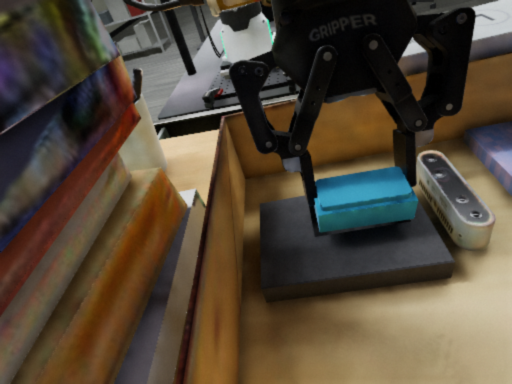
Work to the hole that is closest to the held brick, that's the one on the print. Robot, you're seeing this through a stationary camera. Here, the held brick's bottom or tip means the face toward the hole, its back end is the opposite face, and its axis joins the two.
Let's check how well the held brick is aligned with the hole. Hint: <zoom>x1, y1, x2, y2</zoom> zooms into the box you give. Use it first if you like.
<zoom>270, 110, 500, 340</zoom>
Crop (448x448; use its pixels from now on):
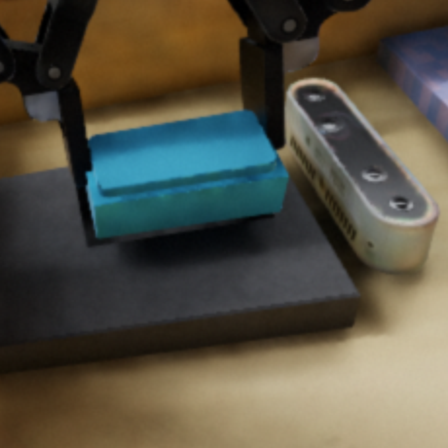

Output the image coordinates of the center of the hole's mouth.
[167, 198]

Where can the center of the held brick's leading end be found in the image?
[175, 191]

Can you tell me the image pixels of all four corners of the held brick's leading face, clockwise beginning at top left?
[83, 174], [249, 147], [280, 212], [97, 239]

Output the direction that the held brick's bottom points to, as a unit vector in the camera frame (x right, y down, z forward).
[0.20, 0.67, 0.71]

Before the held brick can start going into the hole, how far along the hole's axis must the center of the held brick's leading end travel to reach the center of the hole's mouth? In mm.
11.7 mm

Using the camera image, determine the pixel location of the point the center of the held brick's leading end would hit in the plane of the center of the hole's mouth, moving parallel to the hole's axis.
[176, 213]

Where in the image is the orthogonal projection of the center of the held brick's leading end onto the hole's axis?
[166, 176]

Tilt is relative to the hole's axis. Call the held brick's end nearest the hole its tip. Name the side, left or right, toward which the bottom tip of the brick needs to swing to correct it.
right

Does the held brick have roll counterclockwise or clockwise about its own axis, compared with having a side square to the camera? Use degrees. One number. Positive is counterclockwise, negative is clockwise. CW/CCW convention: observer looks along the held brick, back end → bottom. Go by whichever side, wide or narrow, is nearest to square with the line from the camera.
+16

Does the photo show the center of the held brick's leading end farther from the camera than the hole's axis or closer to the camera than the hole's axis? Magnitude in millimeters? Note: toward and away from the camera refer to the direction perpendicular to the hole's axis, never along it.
closer, 8.3 mm

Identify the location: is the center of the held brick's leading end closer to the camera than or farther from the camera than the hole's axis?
closer

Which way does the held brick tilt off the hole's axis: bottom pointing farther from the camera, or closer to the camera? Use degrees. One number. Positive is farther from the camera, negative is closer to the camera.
+6

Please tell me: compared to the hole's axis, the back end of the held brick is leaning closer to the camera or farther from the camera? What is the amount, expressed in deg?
closer, 6°
